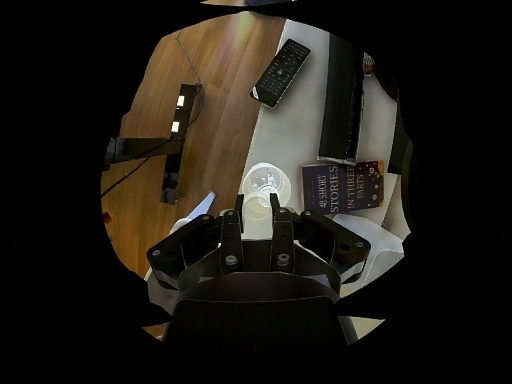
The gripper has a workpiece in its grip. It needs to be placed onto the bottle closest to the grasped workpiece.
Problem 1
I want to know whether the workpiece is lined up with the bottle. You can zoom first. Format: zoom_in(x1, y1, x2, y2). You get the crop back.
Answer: zoom_in(220, 150, 320, 250)
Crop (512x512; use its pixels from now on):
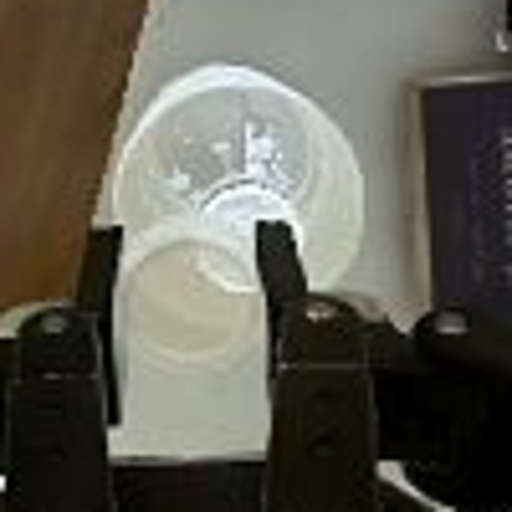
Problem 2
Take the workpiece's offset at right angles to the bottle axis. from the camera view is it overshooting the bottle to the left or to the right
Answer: to the left
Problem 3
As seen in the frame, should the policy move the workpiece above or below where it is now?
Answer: Above
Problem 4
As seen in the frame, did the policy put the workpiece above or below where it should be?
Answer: Below
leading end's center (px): (190, 285)
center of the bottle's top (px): (249, 243)
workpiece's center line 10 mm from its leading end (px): (190, 303)
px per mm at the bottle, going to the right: 4.8
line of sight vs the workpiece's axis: 19°
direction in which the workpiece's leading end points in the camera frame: [0.00, -0.26, 0.97]
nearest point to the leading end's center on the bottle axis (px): (256, 268)
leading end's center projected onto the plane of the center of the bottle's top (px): (190, 258)
